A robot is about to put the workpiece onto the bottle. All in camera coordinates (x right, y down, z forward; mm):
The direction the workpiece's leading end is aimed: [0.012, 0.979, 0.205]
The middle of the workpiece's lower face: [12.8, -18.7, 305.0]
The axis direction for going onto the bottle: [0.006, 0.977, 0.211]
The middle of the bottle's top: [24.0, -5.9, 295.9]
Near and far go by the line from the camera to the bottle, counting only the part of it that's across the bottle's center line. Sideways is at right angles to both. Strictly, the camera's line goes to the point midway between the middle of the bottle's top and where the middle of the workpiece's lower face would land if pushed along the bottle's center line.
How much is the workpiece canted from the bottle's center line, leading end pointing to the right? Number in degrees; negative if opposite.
0.4

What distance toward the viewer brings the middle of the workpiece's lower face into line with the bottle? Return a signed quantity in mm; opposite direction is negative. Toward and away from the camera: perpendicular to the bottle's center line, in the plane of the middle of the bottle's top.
11

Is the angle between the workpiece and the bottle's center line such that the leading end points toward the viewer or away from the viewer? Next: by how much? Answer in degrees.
0.4° toward

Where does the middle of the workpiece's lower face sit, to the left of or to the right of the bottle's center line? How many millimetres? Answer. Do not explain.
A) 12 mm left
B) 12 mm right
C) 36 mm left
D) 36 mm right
A
